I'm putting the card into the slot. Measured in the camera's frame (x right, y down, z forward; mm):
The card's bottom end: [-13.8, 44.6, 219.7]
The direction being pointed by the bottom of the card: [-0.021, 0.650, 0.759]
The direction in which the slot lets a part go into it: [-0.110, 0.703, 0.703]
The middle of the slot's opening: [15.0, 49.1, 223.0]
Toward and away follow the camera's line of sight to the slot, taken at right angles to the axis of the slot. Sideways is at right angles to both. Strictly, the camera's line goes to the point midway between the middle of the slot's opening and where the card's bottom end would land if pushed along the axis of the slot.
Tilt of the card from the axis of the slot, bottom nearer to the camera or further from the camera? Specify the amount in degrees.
5 deg further
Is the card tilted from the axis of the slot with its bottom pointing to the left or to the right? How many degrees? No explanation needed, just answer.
4 deg right
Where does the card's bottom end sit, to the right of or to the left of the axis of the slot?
Left
